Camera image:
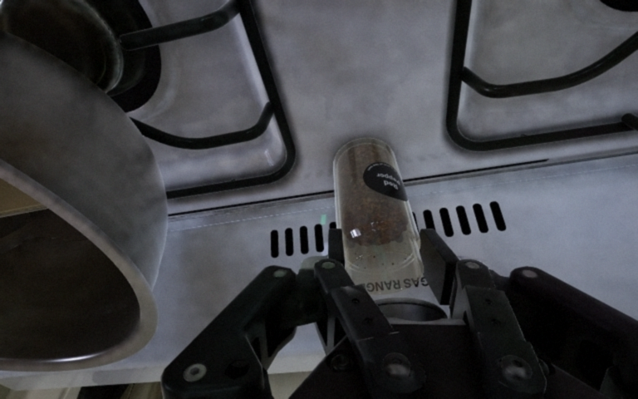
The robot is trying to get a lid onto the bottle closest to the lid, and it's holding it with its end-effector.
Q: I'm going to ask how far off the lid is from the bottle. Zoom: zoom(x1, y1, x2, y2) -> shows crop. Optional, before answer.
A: zoom(290, 210, 460, 380)
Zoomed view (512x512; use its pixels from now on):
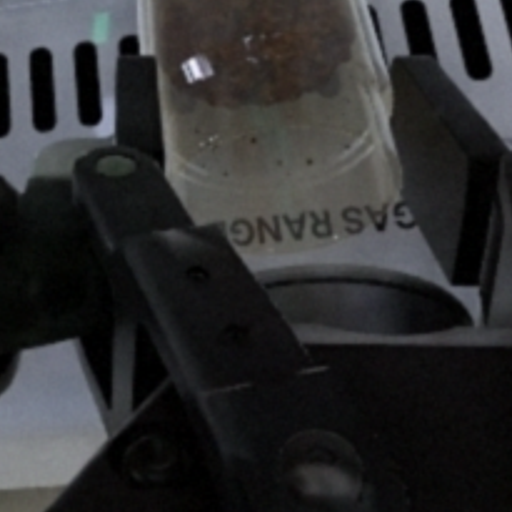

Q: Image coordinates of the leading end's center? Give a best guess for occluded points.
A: [307, 343]

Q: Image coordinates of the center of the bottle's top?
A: [281, 194]

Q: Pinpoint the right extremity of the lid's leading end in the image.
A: [473, 328]

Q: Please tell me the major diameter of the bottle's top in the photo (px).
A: 243 px

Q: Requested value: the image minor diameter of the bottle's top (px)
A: 134 px

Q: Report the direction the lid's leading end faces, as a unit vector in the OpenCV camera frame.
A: [0.02, -0.69, 0.73]

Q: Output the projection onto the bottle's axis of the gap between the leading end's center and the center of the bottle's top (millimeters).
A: 25 mm

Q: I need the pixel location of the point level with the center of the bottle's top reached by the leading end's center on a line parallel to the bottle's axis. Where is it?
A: [281, 195]

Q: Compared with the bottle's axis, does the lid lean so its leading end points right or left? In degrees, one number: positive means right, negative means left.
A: 1

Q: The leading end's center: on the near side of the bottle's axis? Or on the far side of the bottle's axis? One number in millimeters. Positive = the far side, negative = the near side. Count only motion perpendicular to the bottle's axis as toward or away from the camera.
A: 0
